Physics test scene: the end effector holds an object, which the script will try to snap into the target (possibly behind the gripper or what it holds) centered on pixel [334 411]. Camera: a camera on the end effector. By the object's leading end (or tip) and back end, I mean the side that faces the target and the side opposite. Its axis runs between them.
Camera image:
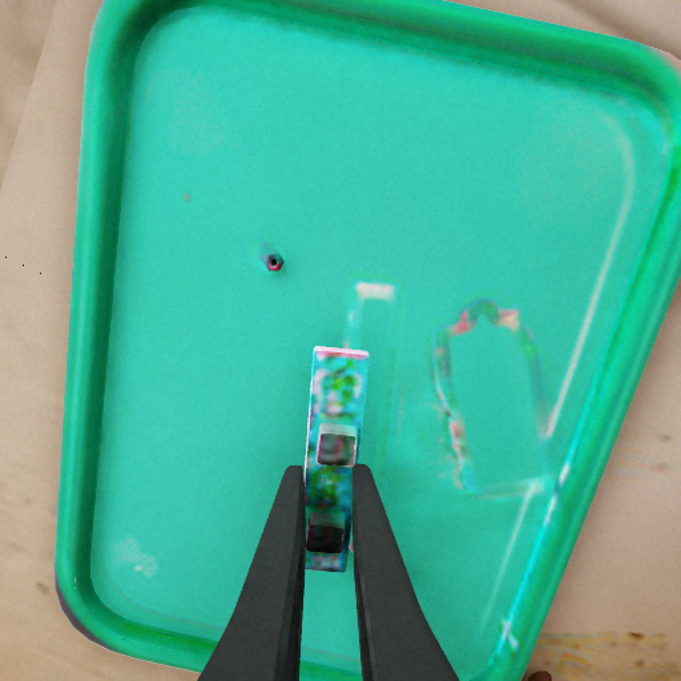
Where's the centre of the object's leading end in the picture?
[331, 466]
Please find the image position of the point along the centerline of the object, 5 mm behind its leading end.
[331, 479]
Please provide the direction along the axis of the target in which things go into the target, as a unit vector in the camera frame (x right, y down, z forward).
[0.06, -0.23, 0.97]
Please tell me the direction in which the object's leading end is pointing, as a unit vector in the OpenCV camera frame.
[-0.02, -0.31, 0.95]
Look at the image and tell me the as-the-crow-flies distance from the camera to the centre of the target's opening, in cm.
11.7 cm
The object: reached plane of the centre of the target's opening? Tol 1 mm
No
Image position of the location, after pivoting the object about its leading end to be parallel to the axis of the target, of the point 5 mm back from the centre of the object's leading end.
[329, 478]
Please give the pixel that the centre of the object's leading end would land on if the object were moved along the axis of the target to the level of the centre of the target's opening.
[336, 433]
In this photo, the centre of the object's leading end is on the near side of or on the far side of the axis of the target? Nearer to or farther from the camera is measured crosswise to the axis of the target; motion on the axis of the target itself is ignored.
Far side
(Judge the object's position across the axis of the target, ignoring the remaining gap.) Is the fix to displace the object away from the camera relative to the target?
No
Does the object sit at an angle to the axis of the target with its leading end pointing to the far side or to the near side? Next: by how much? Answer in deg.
4° to the near side
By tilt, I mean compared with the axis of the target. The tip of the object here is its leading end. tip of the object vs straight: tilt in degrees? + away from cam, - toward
-4°
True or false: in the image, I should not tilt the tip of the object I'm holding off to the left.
True
